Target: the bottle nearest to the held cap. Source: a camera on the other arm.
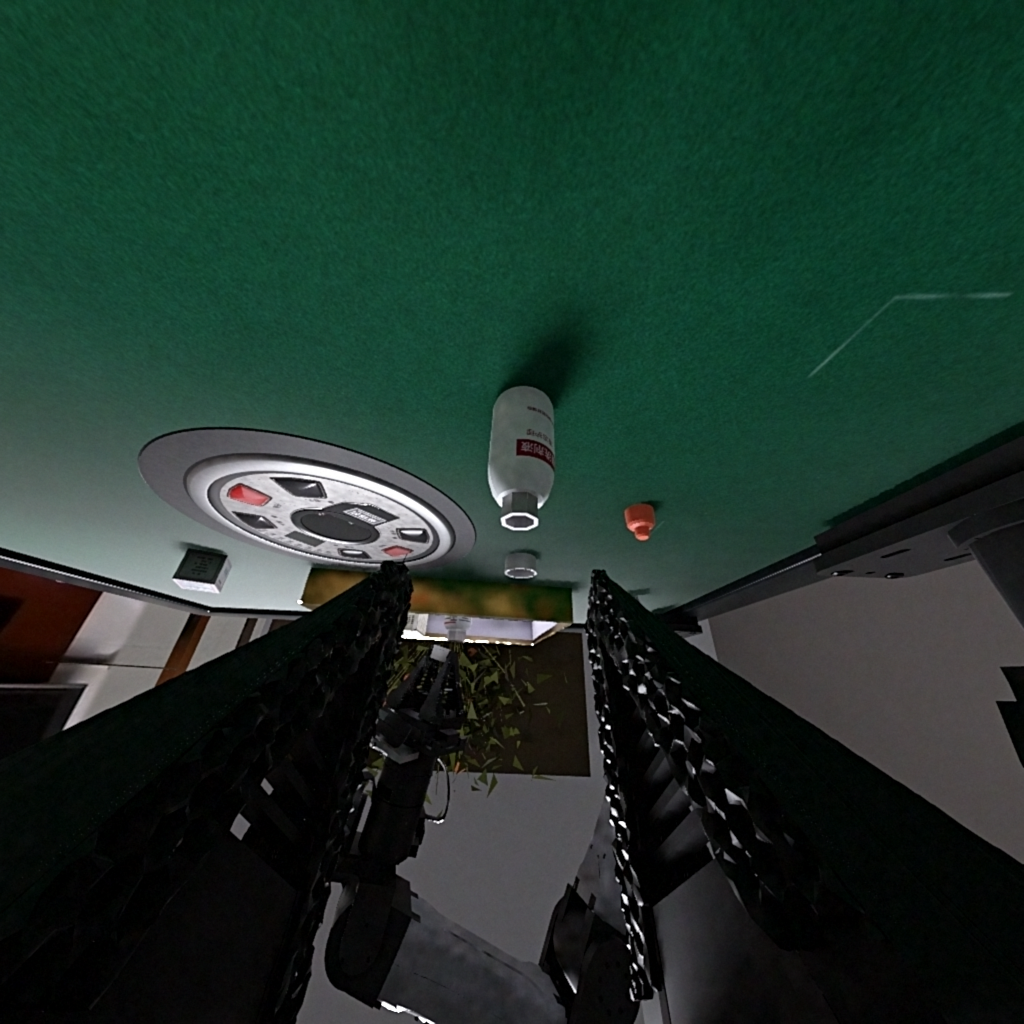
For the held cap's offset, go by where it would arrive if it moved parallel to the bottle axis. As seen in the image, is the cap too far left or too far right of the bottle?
Too far left

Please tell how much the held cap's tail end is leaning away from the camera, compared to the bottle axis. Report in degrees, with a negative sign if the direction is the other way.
+4

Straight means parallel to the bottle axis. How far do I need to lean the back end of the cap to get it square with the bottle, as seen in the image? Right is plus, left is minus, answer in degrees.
14°

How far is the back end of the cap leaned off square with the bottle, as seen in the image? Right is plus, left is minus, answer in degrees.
-14°
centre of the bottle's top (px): (455, 641)
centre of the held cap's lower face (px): (445, 648)
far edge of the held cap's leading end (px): (445, 648)
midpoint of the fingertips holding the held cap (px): (445, 648)
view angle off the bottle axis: 84°
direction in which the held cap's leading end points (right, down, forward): [0.29, -0.86, 0.43]
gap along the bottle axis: 8.7 mm
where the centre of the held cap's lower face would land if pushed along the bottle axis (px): (446, 641)
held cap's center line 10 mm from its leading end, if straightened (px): (444, 656)
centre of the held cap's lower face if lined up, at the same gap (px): (455, 648)
